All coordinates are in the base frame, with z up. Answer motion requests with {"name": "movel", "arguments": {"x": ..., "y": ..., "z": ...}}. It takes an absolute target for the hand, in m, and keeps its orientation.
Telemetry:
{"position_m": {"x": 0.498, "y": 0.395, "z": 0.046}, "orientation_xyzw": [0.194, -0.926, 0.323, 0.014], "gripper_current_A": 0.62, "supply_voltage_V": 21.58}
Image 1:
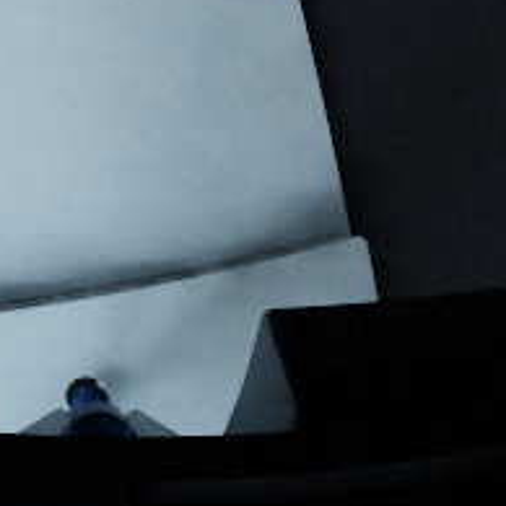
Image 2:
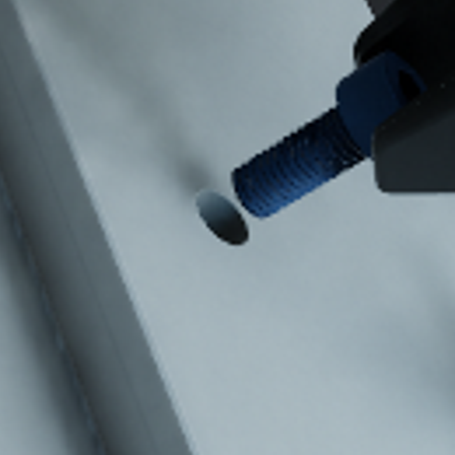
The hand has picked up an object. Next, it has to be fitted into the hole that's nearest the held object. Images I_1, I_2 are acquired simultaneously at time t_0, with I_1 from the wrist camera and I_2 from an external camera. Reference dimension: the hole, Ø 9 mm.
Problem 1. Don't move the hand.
{"name": "movel", "arguments": {"x": 0.498, "y": 0.395, "z": 0.046}}
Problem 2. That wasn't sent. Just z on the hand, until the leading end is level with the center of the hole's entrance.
{"name": "movel", "arguments": {"x": 0.498, "y": 0.395, "z": 0.041}}
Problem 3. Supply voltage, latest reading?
21.58 V
